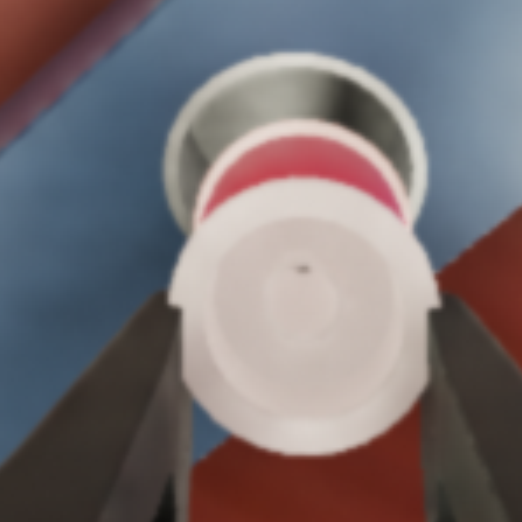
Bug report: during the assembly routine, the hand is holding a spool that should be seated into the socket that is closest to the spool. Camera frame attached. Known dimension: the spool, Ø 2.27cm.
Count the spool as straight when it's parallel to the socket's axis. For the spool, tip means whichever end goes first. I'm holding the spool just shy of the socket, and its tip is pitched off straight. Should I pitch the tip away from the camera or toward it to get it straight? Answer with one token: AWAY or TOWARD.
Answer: TOWARD

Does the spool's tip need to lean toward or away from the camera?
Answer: It needs to lean toward the camera.

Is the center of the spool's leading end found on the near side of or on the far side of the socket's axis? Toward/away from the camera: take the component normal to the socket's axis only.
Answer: Far side

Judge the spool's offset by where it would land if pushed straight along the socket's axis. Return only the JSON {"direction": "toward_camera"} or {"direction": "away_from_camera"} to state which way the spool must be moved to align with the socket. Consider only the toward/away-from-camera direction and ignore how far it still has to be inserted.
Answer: {"direction": "toward_camera"}

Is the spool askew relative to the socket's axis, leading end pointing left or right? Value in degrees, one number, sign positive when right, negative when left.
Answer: 0

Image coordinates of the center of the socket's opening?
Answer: (294, 174)

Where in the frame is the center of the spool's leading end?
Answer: (302, 226)

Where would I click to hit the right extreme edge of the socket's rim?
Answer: (413, 172)

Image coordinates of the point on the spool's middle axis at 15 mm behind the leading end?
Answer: (303, 271)

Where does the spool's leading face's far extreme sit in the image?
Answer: (305, 336)

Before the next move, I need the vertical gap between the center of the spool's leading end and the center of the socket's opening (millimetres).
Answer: 6

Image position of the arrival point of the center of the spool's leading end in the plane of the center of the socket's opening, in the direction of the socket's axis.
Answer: (301, 198)

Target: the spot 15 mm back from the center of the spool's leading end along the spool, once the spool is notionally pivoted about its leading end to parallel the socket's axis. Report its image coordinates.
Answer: (305, 315)
